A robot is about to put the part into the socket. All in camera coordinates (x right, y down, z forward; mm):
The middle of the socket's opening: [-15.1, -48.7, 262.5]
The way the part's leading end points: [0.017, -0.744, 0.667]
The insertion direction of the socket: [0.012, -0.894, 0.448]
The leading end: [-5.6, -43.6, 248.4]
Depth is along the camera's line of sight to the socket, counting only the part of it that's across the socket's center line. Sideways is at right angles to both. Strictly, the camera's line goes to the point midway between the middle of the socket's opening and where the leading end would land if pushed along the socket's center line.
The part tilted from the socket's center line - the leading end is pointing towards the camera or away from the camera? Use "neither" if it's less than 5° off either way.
Away
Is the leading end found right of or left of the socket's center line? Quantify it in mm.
9.0 mm right
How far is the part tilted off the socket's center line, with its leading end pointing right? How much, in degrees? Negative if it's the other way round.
1
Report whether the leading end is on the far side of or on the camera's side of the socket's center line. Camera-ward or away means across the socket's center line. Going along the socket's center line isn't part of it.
Camera's side
